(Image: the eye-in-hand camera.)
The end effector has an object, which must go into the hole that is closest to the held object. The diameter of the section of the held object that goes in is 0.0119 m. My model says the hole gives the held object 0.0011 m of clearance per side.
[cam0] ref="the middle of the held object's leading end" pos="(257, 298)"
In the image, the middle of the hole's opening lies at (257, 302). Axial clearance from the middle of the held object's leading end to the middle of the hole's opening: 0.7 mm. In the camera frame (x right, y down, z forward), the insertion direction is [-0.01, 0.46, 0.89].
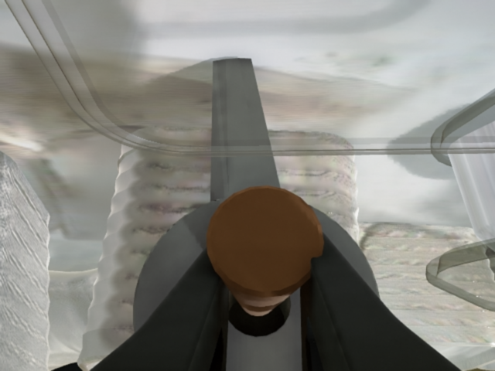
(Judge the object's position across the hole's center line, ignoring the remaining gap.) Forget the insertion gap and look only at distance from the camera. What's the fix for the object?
Move it toward the camera.
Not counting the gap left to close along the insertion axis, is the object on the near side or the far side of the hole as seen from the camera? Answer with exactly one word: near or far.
far
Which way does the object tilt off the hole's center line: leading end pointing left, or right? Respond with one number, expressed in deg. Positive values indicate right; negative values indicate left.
0
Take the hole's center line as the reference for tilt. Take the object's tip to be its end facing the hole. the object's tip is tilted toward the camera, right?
no
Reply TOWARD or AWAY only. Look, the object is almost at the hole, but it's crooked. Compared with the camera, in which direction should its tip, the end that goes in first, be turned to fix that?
TOWARD
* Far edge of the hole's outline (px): (260, 270)
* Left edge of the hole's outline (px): (223, 299)
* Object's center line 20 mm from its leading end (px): (260, 273)
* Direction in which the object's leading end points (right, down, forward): [-0.01, 0.41, 0.91]
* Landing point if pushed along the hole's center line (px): (257, 299)
